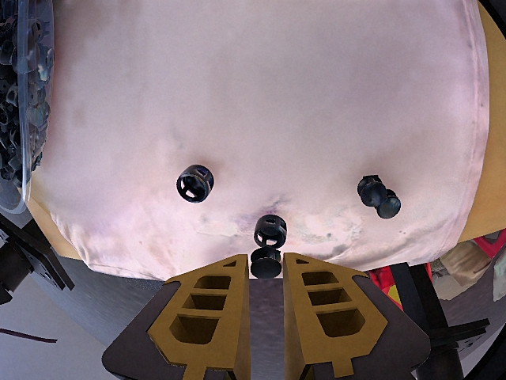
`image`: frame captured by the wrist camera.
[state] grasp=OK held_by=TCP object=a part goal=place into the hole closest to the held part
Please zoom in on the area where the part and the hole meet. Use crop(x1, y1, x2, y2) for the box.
crop(220, 210, 320, 310)
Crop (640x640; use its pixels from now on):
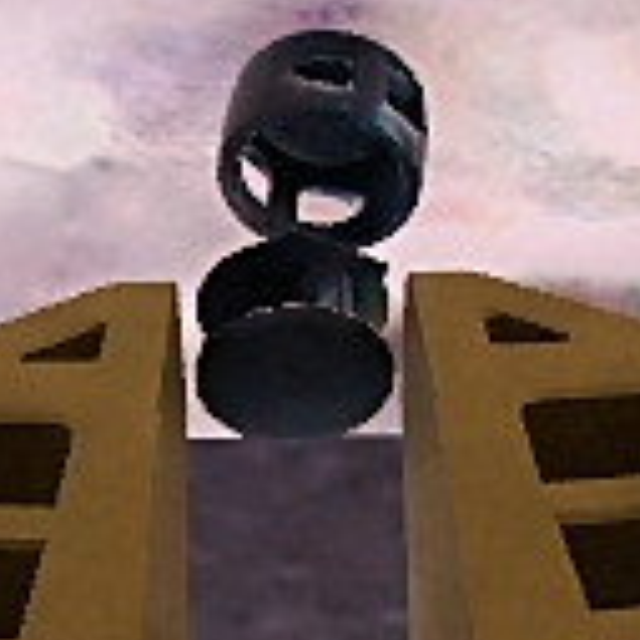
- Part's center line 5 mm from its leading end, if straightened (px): [284, 357]
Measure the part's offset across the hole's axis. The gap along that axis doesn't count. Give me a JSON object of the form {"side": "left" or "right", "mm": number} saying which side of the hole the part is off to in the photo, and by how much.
{"side": "left", "mm": 0.7}
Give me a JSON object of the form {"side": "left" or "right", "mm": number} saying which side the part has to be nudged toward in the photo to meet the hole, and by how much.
{"side": "right", "mm": 0.7}
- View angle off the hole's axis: 43°
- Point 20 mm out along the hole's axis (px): [290, 385]
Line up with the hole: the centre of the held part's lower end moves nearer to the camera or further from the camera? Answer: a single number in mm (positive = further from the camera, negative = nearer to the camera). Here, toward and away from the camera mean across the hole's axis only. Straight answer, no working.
3.3
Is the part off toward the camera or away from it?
toward
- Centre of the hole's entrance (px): [318, 186]
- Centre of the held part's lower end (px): [292, 302]
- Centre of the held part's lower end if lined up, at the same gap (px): [297, 334]
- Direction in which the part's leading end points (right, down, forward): [0.02, -0.50, 0.86]
